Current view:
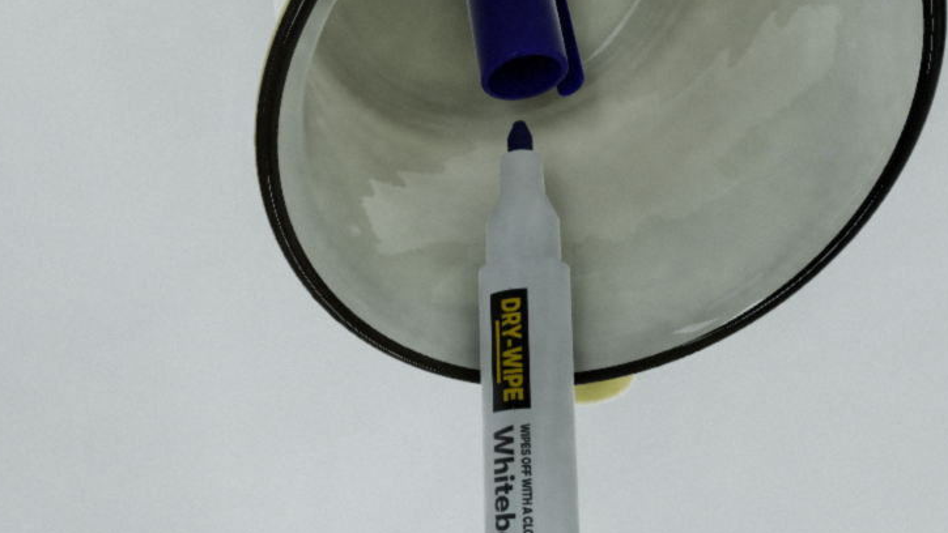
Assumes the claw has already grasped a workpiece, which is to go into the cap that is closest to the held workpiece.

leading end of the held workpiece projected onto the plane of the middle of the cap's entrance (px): (511, 79)
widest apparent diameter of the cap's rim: 76 px
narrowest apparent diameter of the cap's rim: 40 px
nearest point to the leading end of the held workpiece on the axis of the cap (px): (532, 117)

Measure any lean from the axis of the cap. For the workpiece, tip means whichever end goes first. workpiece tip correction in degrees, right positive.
-8

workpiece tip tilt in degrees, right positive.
8
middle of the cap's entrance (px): (524, 76)
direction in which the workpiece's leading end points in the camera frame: [0.02, -0.96, 0.28]
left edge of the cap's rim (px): (487, 85)
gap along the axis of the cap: 0.84 cm
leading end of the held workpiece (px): (519, 120)

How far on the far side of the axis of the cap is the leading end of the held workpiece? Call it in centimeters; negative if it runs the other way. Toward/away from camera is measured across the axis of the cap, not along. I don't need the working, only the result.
0.00

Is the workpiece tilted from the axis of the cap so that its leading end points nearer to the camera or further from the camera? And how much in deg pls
0°

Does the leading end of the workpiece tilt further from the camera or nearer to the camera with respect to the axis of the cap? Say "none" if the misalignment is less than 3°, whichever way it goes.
none
